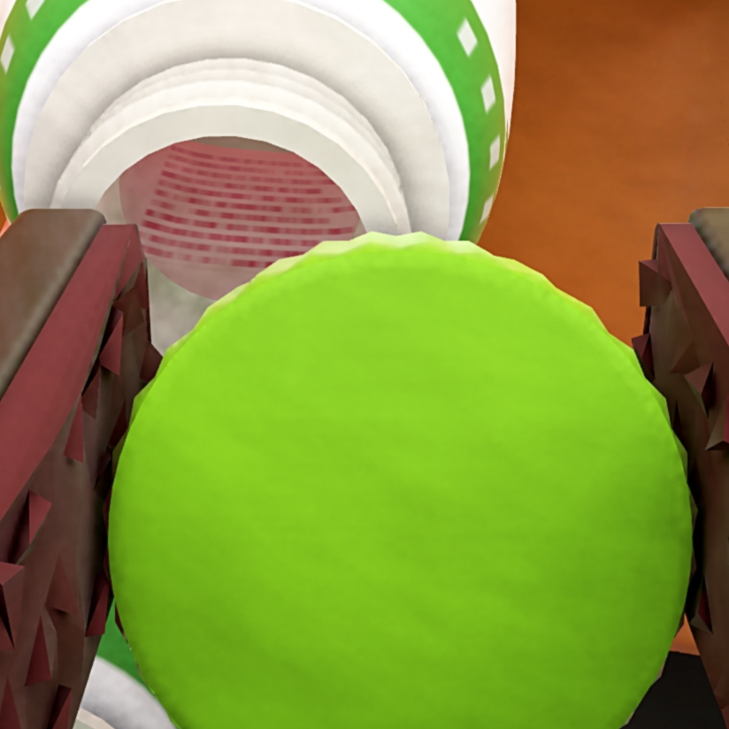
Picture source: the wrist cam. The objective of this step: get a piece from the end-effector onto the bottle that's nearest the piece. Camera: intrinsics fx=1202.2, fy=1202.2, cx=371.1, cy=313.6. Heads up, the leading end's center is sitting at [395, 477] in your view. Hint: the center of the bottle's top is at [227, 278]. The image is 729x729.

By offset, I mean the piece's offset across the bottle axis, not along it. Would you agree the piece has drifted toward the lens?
No
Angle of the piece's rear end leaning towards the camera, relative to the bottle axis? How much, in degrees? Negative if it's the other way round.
+19.9
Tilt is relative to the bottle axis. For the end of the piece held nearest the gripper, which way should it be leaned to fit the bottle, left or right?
right
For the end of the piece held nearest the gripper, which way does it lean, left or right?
left
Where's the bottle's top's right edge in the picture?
[406, 279]
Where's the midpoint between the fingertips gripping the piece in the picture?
[395, 339]
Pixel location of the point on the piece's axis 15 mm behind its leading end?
[399, 538]
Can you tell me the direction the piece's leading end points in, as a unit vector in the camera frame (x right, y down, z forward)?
[0.01, -0.07, 1.00]
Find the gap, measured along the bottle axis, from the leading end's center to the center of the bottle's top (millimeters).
12.5 mm
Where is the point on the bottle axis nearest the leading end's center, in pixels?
[215, 357]
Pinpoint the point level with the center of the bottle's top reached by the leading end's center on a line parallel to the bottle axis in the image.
[384, 387]
